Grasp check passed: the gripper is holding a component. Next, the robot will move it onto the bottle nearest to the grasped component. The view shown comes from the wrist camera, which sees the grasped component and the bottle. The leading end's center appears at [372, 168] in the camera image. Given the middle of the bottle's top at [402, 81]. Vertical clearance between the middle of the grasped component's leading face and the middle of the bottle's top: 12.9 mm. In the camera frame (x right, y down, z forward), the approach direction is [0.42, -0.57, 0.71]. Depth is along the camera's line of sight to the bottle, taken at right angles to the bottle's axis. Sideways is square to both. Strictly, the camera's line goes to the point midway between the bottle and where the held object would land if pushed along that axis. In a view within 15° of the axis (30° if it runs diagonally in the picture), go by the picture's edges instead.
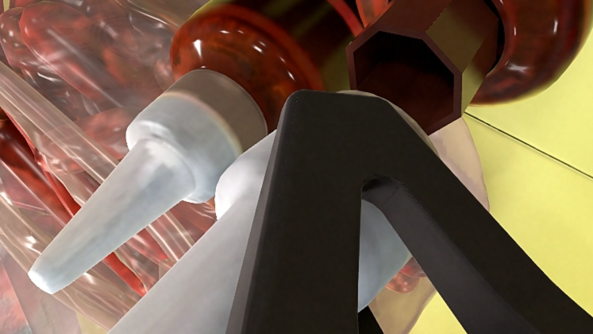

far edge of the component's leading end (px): [337, 211]
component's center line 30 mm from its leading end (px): [238, 288]
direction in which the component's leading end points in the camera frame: [0.51, -0.41, 0.76]
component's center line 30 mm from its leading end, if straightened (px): [263, 322]
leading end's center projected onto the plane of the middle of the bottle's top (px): [406, 121]
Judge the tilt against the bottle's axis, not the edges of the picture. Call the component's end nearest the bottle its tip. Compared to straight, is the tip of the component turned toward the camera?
No
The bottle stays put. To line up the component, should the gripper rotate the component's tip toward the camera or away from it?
Rotate the tip 5° toward the camera.
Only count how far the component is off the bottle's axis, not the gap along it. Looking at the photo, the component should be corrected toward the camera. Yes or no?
Yes
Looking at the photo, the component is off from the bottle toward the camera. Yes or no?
No
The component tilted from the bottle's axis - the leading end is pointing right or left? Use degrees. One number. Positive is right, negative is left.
+10
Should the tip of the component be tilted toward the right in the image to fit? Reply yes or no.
no
